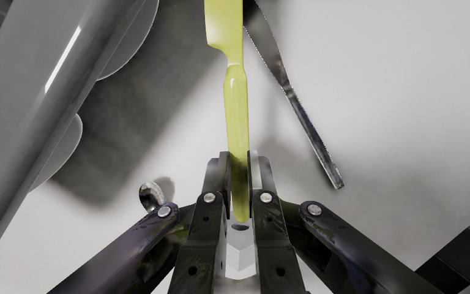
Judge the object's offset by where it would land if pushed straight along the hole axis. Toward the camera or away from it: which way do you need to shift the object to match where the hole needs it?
Away
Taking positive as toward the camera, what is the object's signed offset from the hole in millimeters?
+9.3 mm
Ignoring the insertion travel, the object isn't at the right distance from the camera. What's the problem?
It's too close to the camera.
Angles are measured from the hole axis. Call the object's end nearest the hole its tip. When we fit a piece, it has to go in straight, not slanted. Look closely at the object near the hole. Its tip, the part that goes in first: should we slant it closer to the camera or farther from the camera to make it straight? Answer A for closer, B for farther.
B
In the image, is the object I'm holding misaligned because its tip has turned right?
Yes
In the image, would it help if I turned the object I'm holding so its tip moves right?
No
